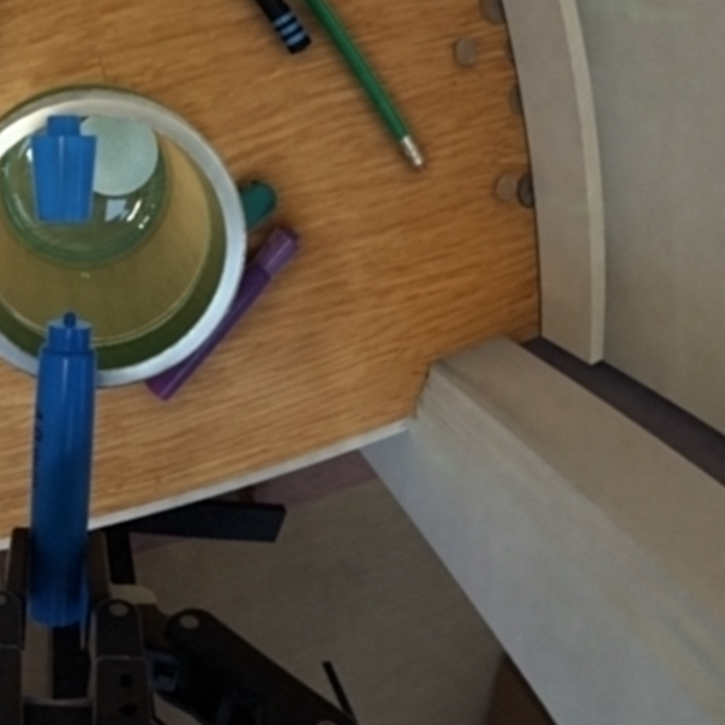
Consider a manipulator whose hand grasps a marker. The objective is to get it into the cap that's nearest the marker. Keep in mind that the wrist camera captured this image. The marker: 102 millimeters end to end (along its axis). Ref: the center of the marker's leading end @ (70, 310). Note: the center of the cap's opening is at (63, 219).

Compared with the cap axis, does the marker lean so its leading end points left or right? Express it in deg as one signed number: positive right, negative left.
4

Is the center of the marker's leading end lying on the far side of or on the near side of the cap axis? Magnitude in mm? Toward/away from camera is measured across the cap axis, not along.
Hard to tell from this view: probably between 5.0 mm to the near side and 7.0 mm to the far side. A closer look or another angle would help.

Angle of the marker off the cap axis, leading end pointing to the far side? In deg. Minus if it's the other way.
4

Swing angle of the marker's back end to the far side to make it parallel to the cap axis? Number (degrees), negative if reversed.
4

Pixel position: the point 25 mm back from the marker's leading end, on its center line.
(65, 396)

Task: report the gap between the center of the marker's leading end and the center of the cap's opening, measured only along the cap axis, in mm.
26.0

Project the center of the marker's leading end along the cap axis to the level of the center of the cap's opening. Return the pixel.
(70, 217)

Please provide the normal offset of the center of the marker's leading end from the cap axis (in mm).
3.5
